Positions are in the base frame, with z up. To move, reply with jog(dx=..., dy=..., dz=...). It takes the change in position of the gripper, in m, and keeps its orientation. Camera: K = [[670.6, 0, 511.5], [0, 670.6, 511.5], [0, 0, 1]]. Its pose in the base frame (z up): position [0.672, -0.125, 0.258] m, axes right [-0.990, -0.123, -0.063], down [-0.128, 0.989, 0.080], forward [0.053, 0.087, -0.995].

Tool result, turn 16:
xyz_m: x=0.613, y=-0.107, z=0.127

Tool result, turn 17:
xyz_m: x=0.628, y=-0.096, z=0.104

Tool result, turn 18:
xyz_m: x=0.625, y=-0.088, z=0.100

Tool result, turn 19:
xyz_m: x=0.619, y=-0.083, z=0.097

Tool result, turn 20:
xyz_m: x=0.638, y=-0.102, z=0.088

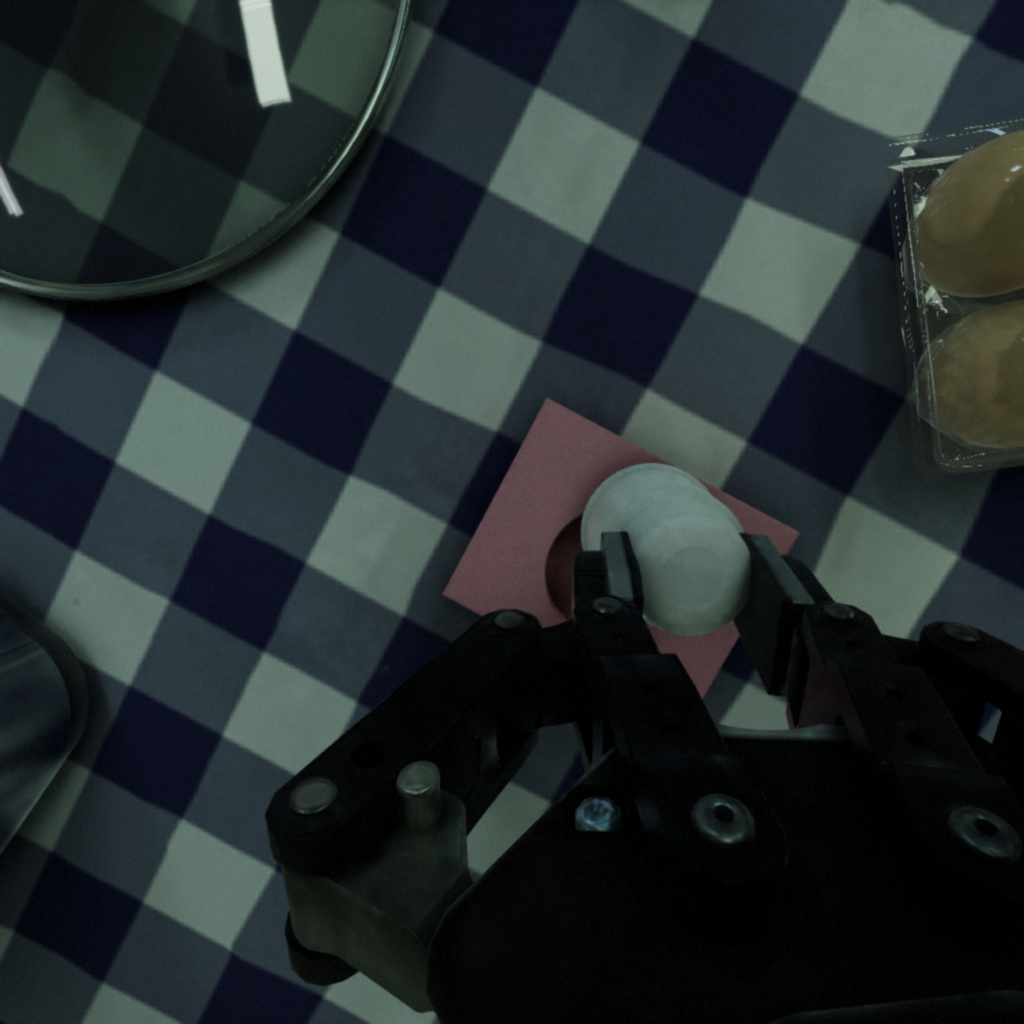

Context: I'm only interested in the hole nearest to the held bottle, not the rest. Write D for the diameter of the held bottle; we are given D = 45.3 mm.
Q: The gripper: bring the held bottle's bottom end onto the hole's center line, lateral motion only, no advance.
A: jog(dx=0.009, dy=0.017, dz=0.000)

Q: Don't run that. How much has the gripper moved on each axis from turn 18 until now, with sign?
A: x=0.013, y=-0.014, z=-0.012

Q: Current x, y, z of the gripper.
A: x=0.638, y=-0.102, z=0.088

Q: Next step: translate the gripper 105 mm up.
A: jog(dx=0.000, dy=0.000, dz=0.105)
